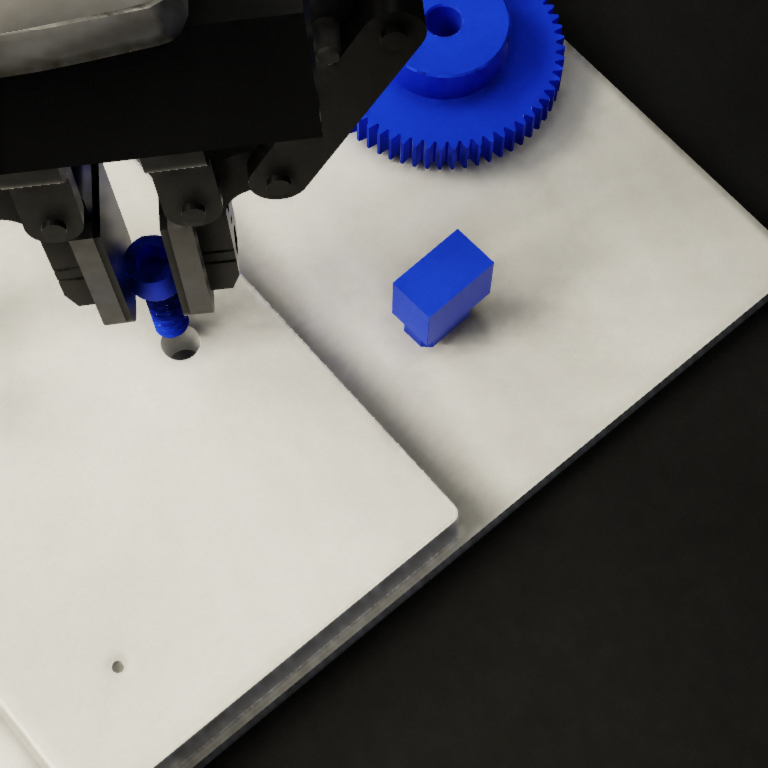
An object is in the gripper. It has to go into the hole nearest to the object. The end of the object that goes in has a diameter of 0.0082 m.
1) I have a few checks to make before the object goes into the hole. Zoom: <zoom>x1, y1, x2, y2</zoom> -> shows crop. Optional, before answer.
<zoom>120, 260, 250, 390</zoom>
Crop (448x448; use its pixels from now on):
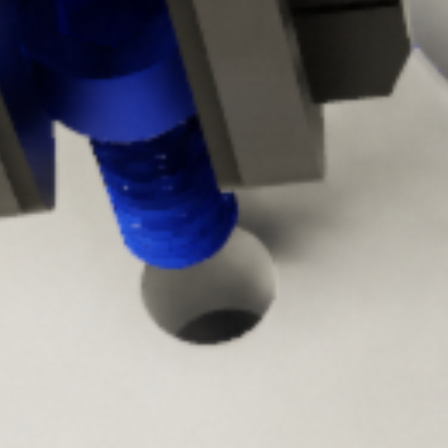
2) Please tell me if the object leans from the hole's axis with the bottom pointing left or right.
Right
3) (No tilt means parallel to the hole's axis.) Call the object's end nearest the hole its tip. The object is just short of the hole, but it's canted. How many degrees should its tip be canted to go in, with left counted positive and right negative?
+3°
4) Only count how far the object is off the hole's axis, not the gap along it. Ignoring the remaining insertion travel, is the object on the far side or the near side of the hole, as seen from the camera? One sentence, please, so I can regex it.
It is on the far side.
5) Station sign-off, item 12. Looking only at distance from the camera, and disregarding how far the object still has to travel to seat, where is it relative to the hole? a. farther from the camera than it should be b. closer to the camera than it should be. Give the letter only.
a
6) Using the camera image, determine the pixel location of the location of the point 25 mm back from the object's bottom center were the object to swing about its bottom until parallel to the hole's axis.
[140, 48]
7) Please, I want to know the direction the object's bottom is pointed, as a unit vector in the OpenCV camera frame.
[0.06, 0.47, 0.88]
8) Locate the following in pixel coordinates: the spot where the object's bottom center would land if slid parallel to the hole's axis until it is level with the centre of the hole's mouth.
[183, 237]
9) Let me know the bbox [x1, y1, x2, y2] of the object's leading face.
[119, 165, 239, 269]
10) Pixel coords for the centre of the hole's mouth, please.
[209, 282]
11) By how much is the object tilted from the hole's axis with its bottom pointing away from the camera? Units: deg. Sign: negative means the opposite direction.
-5
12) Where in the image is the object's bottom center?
[179, 217]
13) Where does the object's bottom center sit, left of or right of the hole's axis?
Left
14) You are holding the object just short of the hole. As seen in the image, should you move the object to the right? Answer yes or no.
Yes
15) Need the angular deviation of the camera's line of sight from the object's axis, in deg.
32°
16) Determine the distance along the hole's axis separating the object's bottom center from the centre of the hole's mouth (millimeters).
3.2 mm
